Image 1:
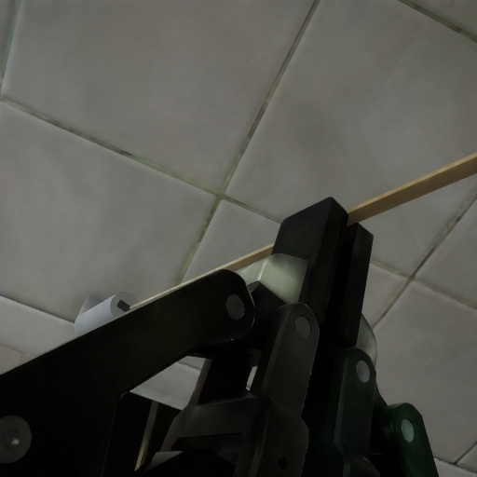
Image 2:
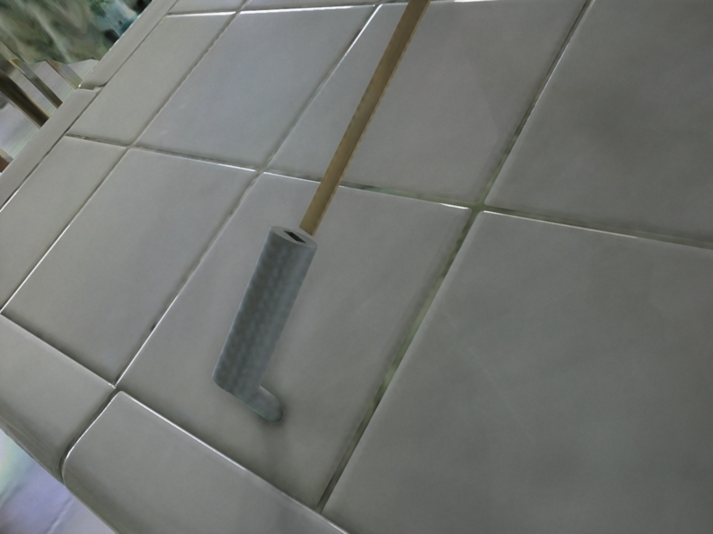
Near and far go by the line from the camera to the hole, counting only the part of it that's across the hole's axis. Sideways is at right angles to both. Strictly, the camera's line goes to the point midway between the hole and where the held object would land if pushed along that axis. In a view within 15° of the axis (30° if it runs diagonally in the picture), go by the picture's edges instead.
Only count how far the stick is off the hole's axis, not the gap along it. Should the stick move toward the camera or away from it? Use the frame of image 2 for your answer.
away
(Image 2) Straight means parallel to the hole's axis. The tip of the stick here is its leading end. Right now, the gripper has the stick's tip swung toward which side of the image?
Left
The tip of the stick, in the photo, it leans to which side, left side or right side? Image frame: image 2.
left
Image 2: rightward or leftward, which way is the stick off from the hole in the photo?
rightward
